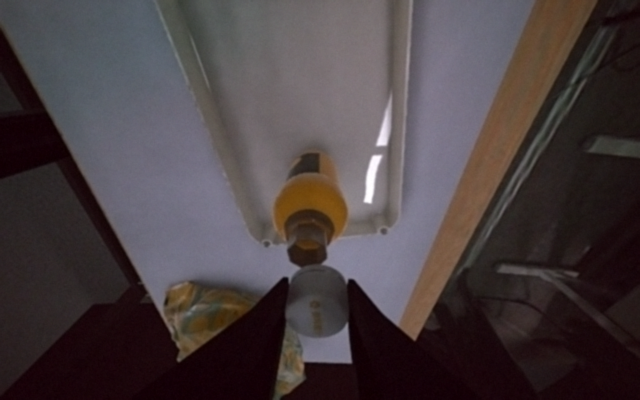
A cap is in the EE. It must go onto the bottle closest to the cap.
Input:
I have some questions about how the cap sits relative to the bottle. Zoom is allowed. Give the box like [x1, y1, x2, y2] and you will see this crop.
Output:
[260, 210, 390, 340]
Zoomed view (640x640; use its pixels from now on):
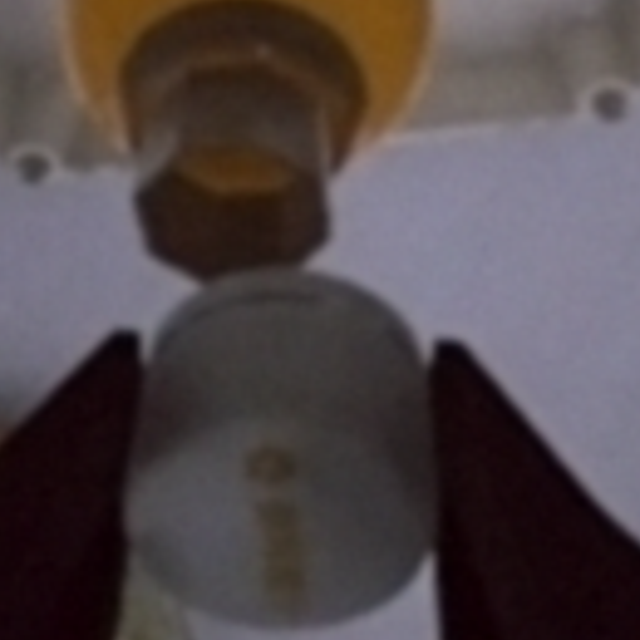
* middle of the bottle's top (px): [233, 219]
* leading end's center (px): [285, 375]
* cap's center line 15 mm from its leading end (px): [281, 497]
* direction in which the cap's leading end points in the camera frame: [0.02, -0.42, 0.91]
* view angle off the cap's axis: 47°
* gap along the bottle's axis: 19.7 mm
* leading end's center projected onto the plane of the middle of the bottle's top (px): [287, 242]
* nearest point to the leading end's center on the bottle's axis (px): [222, 351]
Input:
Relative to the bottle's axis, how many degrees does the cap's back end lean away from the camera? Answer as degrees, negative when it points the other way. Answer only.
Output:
-5
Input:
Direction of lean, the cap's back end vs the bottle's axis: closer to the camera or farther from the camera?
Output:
closer
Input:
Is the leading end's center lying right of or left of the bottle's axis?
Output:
right
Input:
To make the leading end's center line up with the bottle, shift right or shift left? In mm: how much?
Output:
left, 7.0 mm
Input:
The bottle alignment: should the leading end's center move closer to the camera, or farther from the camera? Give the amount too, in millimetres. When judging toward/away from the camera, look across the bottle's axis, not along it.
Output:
closer, 3.6 mm
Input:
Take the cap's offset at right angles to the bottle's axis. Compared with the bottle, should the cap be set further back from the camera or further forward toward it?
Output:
Further forward
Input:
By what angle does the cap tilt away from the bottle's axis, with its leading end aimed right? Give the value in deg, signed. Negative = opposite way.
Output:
1
